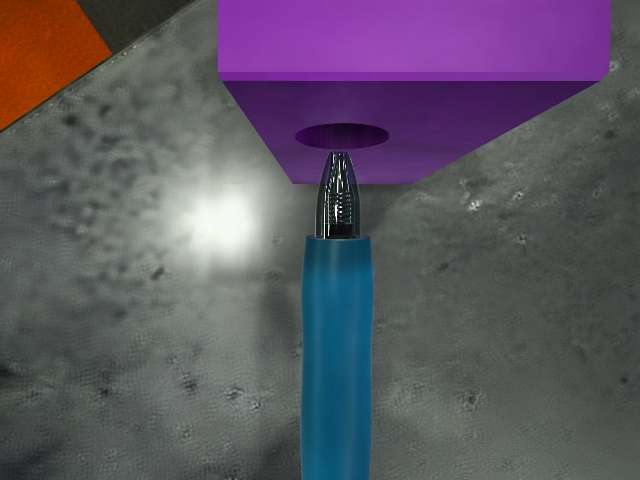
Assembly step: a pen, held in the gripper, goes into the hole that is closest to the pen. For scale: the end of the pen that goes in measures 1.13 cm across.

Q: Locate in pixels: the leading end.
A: (338, 152)

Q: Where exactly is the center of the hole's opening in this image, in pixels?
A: (341, 138)

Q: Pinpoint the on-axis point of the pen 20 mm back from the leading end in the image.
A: (337, 287)

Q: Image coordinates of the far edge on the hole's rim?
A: (341, 149)

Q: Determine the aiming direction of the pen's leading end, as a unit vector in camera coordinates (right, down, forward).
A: [0.00, -0.99, -0.11]

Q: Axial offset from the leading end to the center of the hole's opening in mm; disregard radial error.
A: 2.1 mm

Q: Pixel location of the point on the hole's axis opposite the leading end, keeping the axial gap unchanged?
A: (341, 152)

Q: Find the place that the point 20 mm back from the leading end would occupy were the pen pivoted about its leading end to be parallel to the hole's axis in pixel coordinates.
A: (337, 290)

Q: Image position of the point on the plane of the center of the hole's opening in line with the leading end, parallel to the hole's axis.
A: (338, 138)

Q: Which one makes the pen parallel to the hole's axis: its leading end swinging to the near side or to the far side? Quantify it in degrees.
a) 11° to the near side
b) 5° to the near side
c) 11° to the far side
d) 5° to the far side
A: d

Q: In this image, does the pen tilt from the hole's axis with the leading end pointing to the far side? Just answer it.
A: no
